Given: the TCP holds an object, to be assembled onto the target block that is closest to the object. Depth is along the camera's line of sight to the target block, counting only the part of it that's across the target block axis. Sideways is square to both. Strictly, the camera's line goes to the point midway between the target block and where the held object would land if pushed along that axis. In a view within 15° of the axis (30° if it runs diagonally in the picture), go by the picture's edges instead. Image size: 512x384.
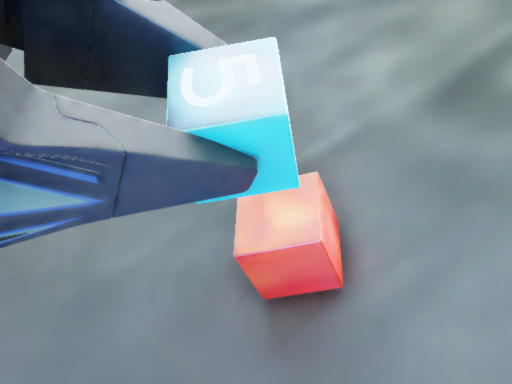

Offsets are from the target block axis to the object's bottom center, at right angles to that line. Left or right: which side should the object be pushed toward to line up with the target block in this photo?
right
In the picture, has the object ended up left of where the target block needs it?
Yes
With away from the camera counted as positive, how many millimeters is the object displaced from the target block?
-1.5 mm
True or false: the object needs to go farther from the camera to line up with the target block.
True
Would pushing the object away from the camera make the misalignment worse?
No
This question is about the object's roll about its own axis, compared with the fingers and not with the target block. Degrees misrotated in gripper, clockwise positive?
-8°
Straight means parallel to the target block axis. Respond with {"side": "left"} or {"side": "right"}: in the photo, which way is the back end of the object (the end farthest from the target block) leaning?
{"side": "right"}
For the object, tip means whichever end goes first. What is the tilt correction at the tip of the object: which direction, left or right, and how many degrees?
Right, 9°
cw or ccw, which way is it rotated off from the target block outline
ccw
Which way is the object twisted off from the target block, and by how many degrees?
Counterclockwise, 5°
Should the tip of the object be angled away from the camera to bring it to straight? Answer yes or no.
no
